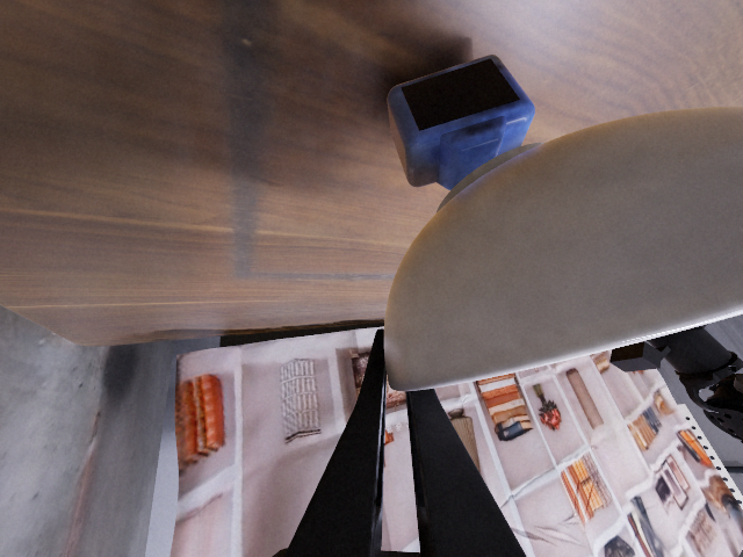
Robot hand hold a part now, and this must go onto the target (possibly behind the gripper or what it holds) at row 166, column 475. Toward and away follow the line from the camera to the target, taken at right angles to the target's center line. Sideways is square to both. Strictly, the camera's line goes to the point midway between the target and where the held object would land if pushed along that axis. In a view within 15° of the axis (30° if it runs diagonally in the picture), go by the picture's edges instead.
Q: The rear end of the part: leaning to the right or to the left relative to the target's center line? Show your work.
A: Leading end at (492, 194)
50 mm back along its center line: (550, 293)
If it were straight, that would be at (545, 293)
The difference has a component of 4.1 px to the right
At about 3.02 px/mm, that's 4.1 / 3.02 = 1.4 mm
Its rear end leans asin(1.4 / 50) = 2° that way, so its leading end points to the left
So: Right

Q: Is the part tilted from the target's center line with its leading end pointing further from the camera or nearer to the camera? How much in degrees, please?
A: 7 degrees nearer

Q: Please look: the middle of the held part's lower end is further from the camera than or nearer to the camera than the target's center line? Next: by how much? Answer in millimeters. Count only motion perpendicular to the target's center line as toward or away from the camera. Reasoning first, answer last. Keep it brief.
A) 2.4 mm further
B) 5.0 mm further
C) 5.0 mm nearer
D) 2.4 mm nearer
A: Leading end at (492, 194), target at (475, 166)
Gap along the axis ≈ 22.9 mm
Pushed straight on, it lands at (473, 160)
Its miss has a component of 6.3 px nearer to the camera
Scale that way ≈ 1.25 px/mm
Offset = 6.3 / 1.25 = 5.0 mm
So: C

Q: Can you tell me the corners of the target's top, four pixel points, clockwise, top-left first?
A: (457, 148), (505, 134), (489, 181), (450, 192)

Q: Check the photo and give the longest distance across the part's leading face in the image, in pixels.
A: 142

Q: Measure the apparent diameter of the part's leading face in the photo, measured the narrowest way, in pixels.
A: 52

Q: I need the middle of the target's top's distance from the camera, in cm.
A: 15.3 cm

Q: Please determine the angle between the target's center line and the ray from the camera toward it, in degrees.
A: 52

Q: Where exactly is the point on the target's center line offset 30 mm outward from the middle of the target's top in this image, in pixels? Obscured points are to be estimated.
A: (499, 212)

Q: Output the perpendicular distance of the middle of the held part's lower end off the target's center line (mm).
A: 5.1
